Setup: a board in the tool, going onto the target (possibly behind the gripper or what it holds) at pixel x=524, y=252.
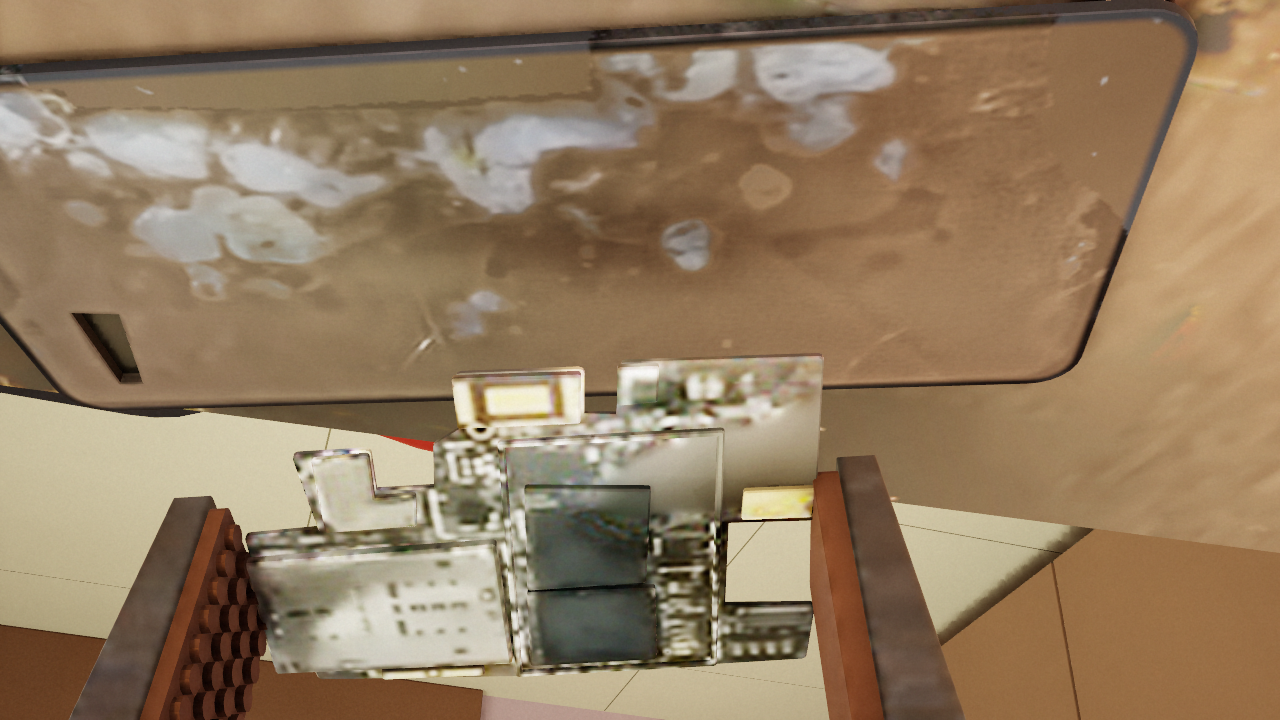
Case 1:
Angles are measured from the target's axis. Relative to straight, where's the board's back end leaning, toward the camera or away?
It's leaning toward the camera.

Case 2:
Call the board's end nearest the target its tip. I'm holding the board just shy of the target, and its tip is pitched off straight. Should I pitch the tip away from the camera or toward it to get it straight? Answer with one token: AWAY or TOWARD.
TOWARD

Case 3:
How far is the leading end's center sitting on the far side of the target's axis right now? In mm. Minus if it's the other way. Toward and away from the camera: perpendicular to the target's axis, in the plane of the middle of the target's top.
0.6

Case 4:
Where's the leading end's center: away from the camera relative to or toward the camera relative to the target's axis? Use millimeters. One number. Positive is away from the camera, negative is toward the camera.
0.6
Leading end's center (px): (530, 528)
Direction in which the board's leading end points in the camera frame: [-0.01, -0.59, 0.81]
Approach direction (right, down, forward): [0.02, -0.82, 0.57]
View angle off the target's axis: 50.6 deg
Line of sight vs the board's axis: 43.4 deg
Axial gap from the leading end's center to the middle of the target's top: 41.5 mm
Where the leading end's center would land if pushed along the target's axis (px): (552, 257)
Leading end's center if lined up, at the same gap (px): (498, 523)
